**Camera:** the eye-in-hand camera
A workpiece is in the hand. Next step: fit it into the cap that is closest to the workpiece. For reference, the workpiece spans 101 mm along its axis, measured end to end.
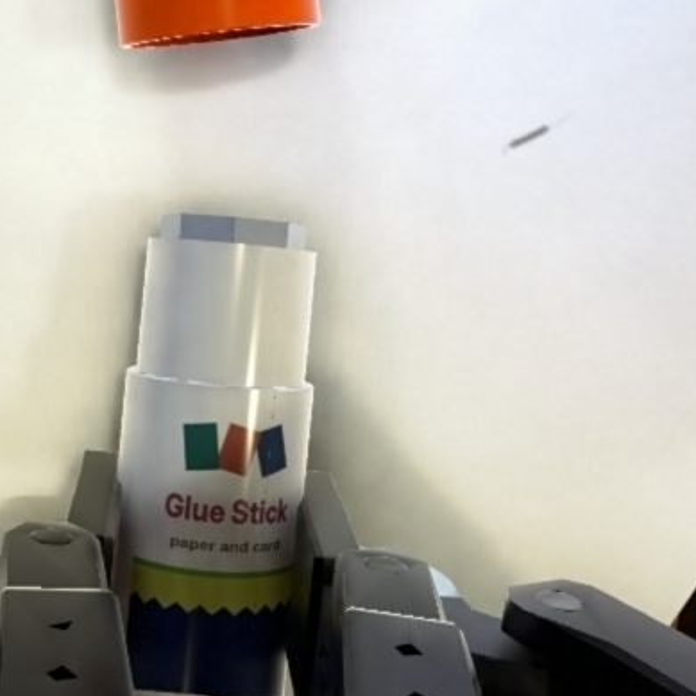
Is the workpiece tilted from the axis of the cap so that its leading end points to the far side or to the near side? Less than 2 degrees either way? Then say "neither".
far side
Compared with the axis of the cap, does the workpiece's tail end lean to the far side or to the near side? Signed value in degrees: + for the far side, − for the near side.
-10
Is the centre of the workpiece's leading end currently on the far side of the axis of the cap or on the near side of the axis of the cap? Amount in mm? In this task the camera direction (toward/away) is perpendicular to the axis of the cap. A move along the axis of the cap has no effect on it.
Unclear from this view: somewhere between 15.0 mm to the near side and 6.0 mm to the far side. I'd look again from closer, or from another side.
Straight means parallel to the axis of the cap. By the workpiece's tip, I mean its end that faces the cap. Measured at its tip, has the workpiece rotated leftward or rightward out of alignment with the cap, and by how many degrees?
Rightward, 11°
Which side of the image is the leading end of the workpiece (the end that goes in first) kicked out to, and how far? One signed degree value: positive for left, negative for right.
-11°
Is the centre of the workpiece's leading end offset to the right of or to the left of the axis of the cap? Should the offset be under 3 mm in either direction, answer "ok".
ok
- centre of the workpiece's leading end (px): (234, 220)
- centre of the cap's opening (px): (219, 36)
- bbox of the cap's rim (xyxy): [128, 24, 312, 47]
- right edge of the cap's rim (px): (312, 26)
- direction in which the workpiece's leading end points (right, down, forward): [0.09, -0.99, -0.05]
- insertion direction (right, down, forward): [-0.11, -0.97, -0.21]
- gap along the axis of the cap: 25.9 mm
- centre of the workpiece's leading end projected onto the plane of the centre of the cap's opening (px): (216, 37)
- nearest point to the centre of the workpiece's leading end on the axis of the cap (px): (237, 221)
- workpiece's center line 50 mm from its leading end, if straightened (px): (265, 541)
